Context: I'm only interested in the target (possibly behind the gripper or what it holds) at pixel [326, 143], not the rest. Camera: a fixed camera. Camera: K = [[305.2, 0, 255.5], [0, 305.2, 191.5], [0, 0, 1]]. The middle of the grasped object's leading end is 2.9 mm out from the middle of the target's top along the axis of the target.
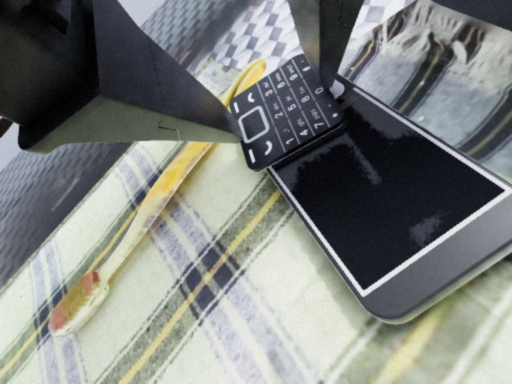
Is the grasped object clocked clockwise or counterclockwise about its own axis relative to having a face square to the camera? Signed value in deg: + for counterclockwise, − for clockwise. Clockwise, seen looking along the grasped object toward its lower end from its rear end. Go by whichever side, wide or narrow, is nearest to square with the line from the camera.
-7
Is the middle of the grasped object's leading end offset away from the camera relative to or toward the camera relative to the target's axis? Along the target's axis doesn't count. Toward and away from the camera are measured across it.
Away
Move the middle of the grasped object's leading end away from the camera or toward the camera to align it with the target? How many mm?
Toward, 26.8 mm
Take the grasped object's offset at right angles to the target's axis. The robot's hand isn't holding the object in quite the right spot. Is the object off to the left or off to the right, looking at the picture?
It's off to the left.
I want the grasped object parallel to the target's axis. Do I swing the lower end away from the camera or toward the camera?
Toward
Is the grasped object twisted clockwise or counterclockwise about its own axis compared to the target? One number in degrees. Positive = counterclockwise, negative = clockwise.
-14
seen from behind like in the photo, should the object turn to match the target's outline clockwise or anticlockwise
anticlockwise
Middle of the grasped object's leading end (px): (281, 112)
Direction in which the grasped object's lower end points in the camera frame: [0.48, 0.41, 0.78]
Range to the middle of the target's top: 11.8 cm
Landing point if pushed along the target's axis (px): (284, 116)
